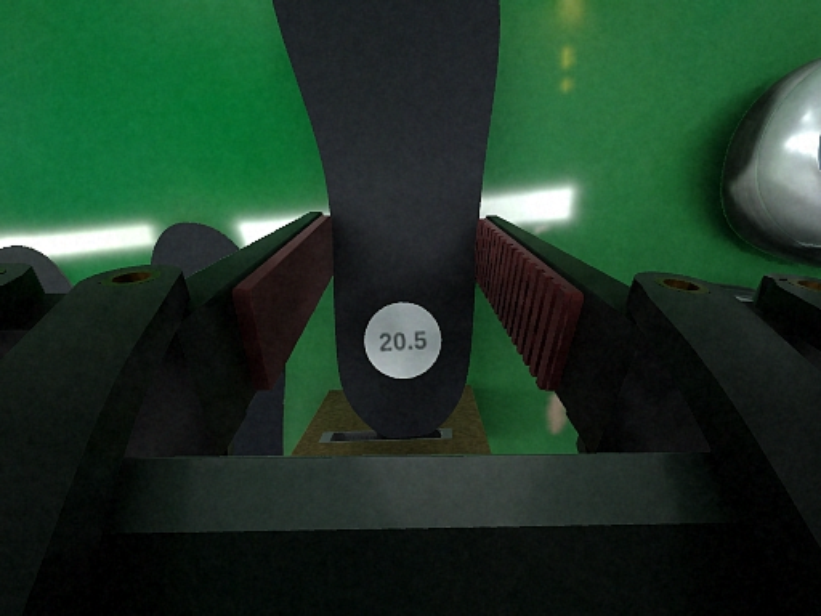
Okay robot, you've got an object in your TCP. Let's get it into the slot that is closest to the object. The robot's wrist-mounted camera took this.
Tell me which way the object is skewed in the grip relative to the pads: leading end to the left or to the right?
Right
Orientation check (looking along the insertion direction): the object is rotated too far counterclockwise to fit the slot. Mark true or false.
True
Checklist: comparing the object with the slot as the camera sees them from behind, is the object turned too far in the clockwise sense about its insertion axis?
No
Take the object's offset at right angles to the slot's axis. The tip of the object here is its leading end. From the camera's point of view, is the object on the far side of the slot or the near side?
The near side
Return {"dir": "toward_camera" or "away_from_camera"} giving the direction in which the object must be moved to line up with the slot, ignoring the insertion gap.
{"dir": "away_from_camera"}
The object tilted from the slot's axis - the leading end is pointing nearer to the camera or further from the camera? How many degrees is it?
5° nearer
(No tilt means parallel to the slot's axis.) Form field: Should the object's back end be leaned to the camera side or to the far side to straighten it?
The back end should be leaned 5° to the camera side.
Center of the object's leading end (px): (408, 434)
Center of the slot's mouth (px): (385, 435)
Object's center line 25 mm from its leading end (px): (404, 376)
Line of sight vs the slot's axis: 56°
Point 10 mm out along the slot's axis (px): (384, 416)
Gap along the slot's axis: 11.8 mm
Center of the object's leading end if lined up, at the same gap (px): (383, 412)
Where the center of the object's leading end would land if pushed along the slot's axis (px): (410, 459)
